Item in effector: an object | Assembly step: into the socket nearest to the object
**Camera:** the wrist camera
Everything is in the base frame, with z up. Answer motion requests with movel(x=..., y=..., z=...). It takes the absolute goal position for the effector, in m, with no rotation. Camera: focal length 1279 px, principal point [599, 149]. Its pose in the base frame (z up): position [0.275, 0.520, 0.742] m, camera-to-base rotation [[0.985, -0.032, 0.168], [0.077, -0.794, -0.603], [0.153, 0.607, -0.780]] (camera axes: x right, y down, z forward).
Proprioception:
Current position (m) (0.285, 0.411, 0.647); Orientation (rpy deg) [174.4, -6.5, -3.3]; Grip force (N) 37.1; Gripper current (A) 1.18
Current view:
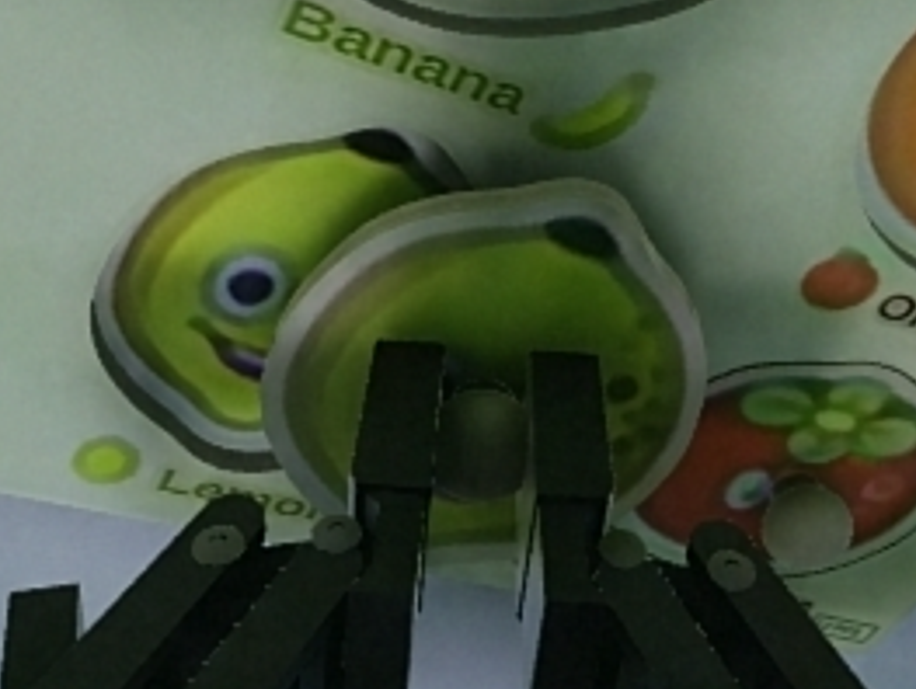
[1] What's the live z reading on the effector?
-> 0.647 m

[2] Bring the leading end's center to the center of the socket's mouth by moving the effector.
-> movel(x=0.266, y=0.411, z=0.636)

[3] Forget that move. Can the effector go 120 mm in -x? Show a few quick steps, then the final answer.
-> Now at (0.285, 0.411, 0.647)
Move by (-0.120, 0.000, 0.000)
x: 0.285 - 0.120 = 0.165
y: 0.411 + 0.000 = 0.411
z: 0.647 + 0.000 = 0.647
=> movel(x=0.165, y=0.411, z=0.647)
